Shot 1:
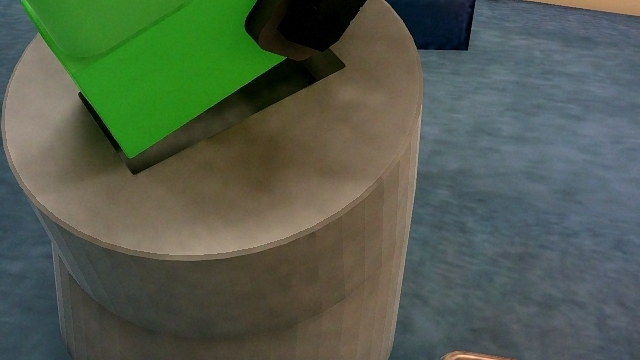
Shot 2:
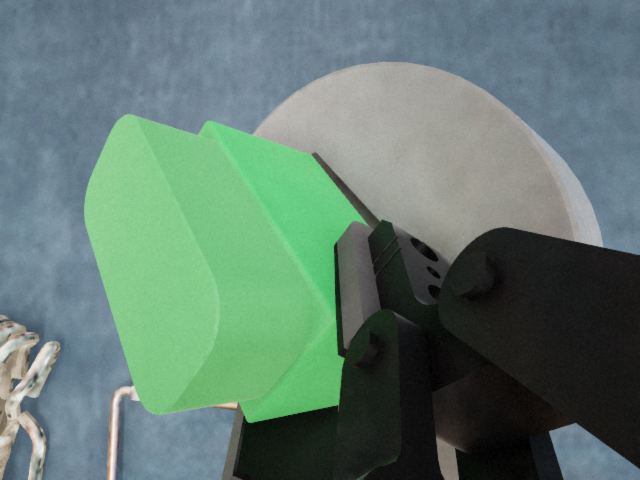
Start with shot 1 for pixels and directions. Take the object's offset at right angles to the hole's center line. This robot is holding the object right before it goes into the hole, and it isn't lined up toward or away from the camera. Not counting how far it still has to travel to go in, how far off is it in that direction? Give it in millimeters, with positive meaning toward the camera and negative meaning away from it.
-1.2 mm

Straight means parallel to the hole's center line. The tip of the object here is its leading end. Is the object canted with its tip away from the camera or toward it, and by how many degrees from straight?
Tip away from the camera, 4°

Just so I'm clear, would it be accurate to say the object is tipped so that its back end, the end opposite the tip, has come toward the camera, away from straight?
Yes

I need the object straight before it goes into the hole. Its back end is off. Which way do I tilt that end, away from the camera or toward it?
Away from the camera.

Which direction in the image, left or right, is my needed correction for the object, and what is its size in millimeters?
Right, 2.0 mm

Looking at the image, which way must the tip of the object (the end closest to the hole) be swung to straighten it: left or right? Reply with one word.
left
